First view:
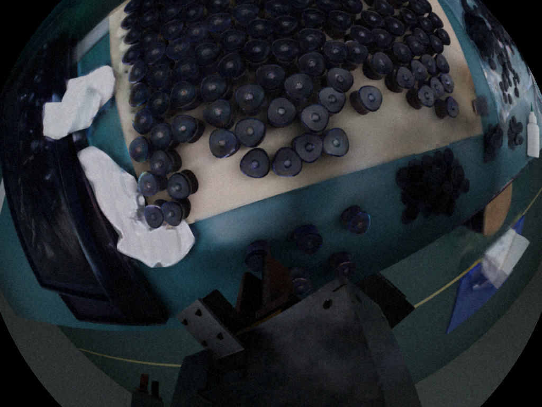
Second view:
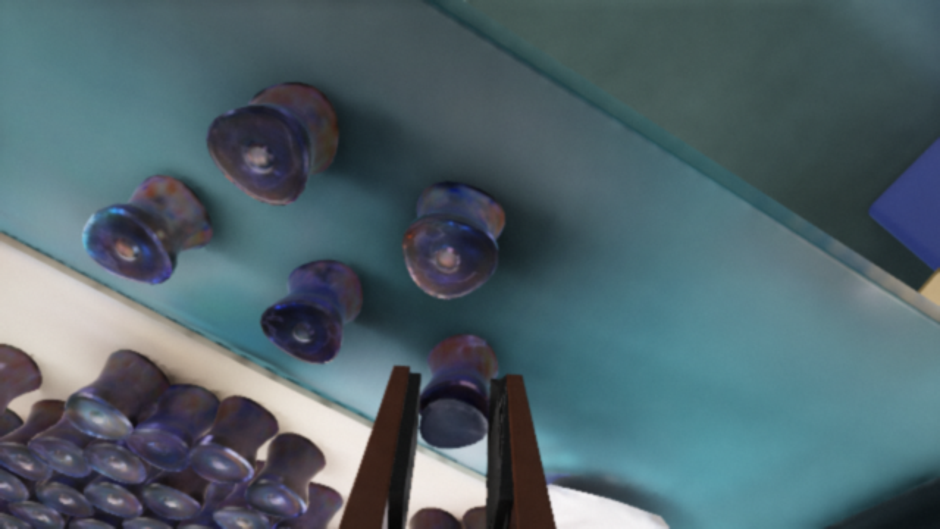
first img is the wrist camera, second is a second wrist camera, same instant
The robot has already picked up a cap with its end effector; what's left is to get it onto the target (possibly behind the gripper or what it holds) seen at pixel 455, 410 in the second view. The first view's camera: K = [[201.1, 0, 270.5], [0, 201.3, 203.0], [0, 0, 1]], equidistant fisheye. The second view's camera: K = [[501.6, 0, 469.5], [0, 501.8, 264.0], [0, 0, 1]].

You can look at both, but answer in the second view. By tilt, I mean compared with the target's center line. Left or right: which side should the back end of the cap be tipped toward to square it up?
Left

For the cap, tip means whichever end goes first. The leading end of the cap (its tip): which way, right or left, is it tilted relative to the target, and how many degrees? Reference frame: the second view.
Left, 4.8°

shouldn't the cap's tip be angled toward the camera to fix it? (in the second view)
yes

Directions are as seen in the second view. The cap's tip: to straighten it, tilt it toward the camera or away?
Toward, by 4.1°.

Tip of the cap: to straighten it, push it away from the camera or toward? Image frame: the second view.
Toward
